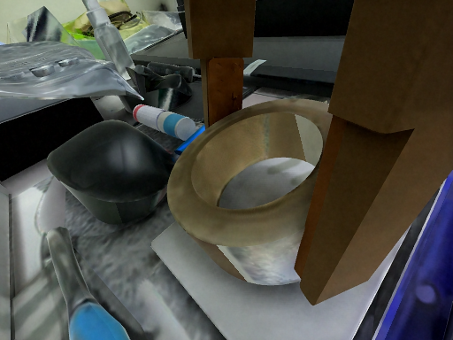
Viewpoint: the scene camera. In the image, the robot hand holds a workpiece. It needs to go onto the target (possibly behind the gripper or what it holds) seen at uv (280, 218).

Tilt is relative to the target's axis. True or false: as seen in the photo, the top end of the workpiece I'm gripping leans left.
True
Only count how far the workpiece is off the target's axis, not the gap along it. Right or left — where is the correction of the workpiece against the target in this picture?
Right
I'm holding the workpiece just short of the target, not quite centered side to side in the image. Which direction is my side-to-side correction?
Rightward.
